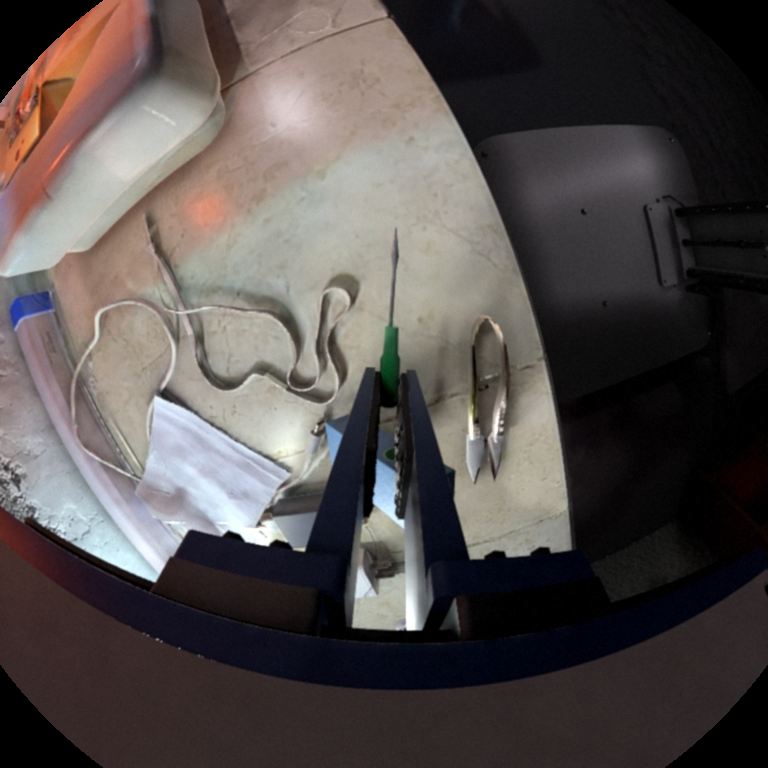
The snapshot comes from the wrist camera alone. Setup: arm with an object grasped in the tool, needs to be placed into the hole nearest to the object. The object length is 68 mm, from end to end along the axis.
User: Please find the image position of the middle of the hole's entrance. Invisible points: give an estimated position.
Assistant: (397, 453)
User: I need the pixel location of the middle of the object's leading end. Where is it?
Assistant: (388, 405)
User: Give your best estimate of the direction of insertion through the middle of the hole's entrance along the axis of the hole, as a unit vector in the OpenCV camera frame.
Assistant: [0.07, 0.94, 0.33]
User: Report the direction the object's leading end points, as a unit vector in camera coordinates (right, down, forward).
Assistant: [-0.04, 0.95, 0.31]
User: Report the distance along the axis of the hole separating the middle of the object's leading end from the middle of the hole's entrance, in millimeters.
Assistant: 26.0
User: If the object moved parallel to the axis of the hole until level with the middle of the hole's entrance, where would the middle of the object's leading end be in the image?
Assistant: (392, 461)
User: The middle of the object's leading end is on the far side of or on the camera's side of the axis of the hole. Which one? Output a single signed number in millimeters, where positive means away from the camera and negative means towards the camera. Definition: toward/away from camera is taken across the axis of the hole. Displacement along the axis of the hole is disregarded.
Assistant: -5.6
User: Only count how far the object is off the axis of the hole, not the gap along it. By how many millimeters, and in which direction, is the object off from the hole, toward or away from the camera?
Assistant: 5.6 mm toward the camera
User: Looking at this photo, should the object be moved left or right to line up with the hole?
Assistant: It should be moved right.
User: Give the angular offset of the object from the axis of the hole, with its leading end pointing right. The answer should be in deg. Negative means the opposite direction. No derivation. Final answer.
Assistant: -7
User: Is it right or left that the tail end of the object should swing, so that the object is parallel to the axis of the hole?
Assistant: Left
